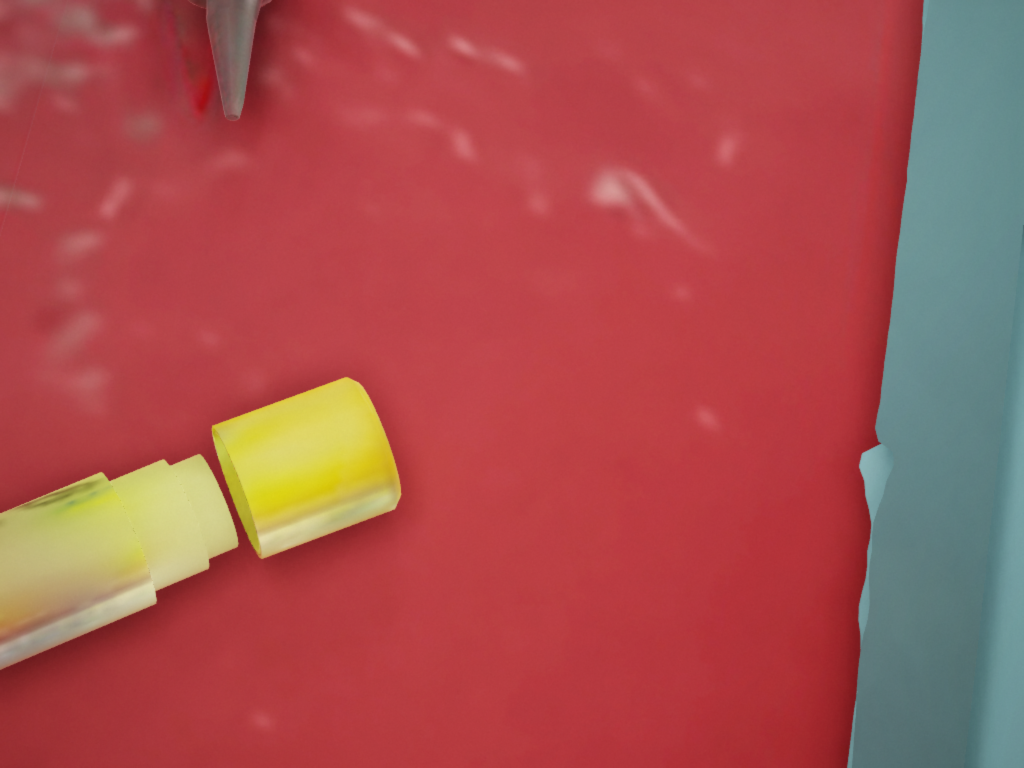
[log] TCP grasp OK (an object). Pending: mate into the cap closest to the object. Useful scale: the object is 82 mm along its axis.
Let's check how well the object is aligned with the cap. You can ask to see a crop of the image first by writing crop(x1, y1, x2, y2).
crop(0, 330, 360, 690)
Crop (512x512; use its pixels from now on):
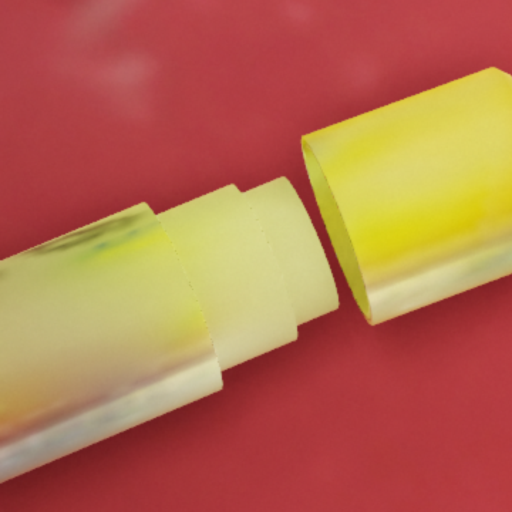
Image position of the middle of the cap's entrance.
[337, 230]
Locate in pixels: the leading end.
[309, 242]
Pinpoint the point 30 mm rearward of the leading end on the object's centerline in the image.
[76, 339]
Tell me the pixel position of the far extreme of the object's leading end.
[301, 245]
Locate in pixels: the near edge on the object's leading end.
[318, 239]
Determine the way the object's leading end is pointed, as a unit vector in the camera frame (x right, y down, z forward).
[0.90, -0.37, 0.23]
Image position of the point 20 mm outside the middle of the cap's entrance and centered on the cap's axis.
[178, 289]
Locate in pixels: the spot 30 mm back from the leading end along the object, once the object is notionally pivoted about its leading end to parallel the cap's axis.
[72, 330]
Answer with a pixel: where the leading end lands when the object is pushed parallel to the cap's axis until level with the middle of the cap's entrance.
[335, 232]
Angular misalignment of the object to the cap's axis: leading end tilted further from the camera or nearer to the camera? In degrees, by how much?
further, 2°
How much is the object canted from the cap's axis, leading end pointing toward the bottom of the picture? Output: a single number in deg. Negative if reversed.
-2
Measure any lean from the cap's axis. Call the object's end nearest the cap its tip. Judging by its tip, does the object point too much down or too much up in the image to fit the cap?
up
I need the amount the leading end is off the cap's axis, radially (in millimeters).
2.3 mm
